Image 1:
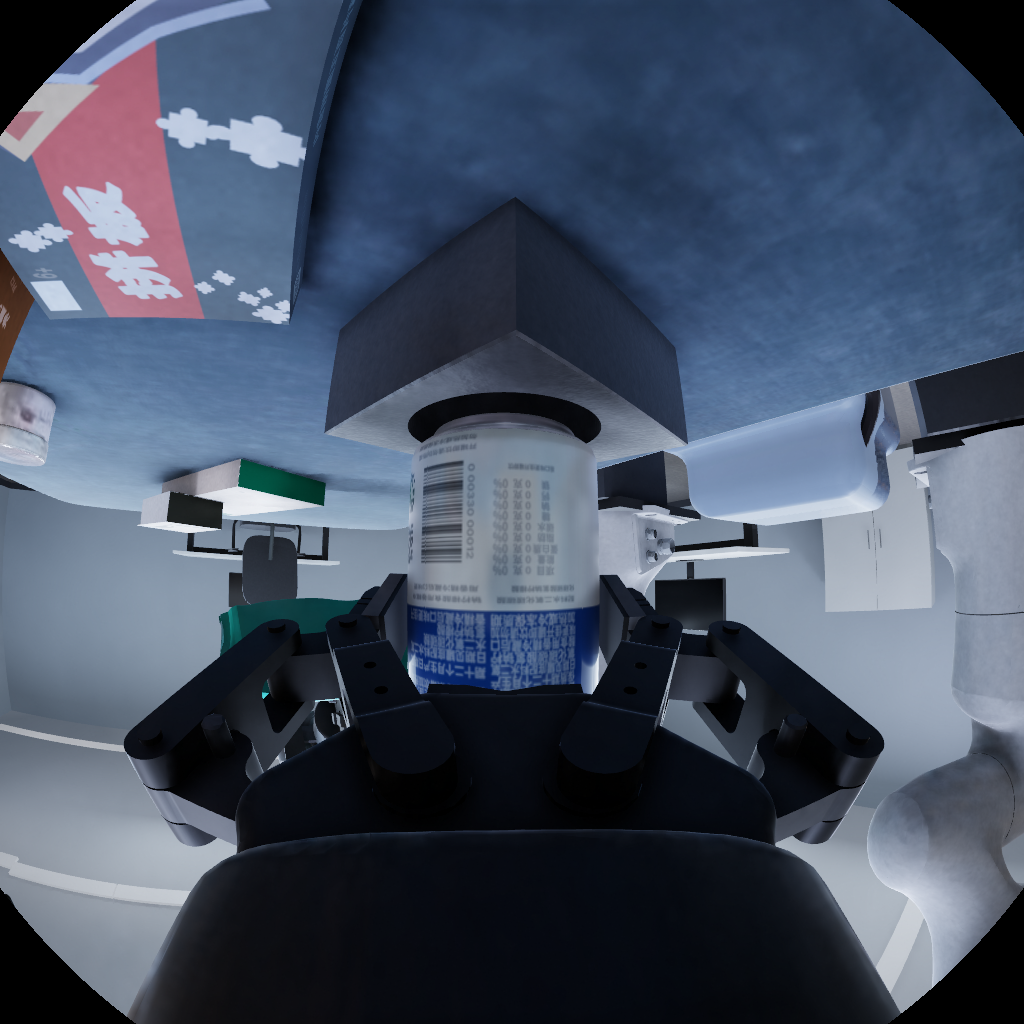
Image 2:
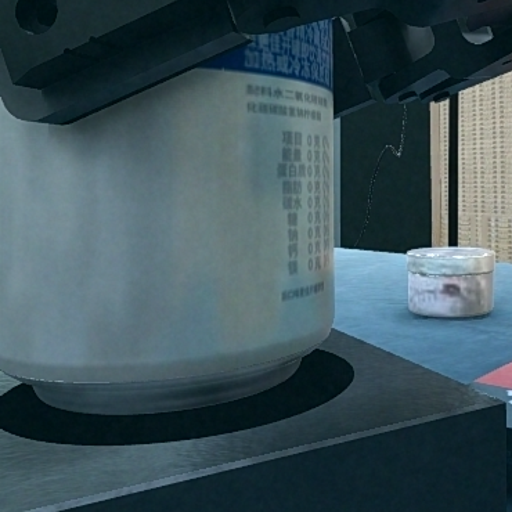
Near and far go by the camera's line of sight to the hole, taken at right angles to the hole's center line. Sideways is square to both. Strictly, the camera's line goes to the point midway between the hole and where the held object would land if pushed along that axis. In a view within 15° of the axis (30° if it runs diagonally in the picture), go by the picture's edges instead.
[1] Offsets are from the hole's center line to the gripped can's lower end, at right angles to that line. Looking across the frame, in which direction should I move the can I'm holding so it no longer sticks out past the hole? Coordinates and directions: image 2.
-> To the right.
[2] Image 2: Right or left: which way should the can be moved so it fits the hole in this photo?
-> right
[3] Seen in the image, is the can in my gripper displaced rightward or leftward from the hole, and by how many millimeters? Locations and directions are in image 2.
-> Leftward, 2.3 mm
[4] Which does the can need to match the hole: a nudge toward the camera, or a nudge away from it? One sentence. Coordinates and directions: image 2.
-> It needs a nudge toward the camera.
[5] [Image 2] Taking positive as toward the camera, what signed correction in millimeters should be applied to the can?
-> +1.4 mm
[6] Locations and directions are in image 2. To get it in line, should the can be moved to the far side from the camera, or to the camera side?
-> To the camera side, 1.4 mm.
